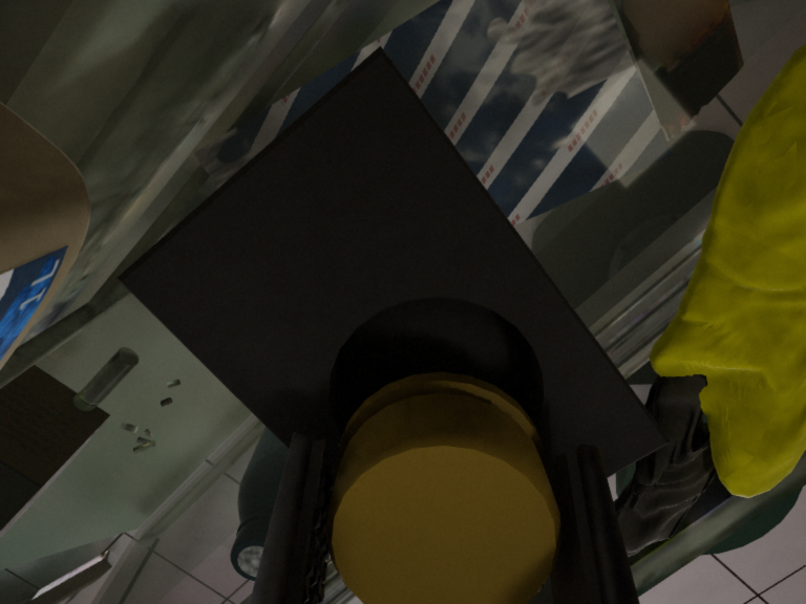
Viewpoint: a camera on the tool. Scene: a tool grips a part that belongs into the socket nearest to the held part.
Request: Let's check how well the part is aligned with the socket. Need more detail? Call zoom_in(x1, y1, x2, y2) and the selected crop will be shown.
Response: zoom_in(240, 164, 680, 604)
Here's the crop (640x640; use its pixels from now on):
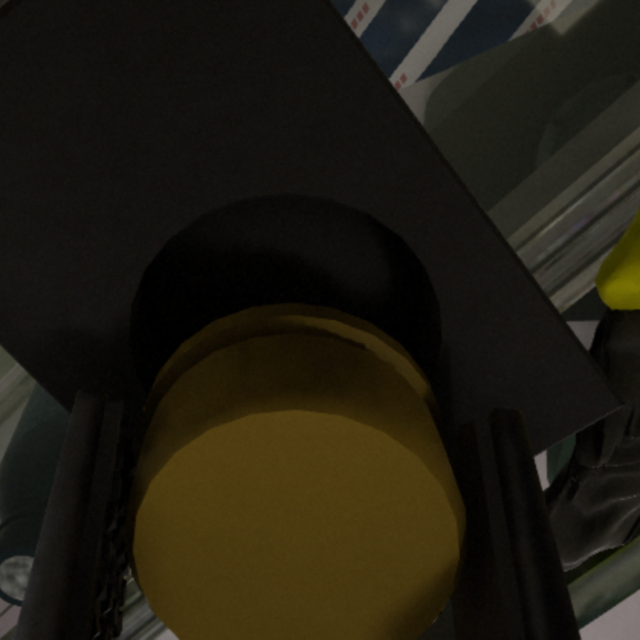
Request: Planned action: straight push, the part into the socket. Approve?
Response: Not yet. Swing the part's rear end 5° farther from the camera, pivoting on its leading end. Shift the part 15 mm closer to the camera. Then slide it straight in.
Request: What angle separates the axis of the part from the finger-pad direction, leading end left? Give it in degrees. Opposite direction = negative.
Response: 0
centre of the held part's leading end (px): (290, 440)
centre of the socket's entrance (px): (284, 339)
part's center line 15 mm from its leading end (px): (292, 503)
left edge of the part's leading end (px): (142, 446)
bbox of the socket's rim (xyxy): [128, 193, 441, 467]
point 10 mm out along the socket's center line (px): (286, 376)
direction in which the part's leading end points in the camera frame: [0.04, -0.28, 0.96]
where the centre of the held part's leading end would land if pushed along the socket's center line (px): (289, 420)
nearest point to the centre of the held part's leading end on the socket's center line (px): (285, 358)
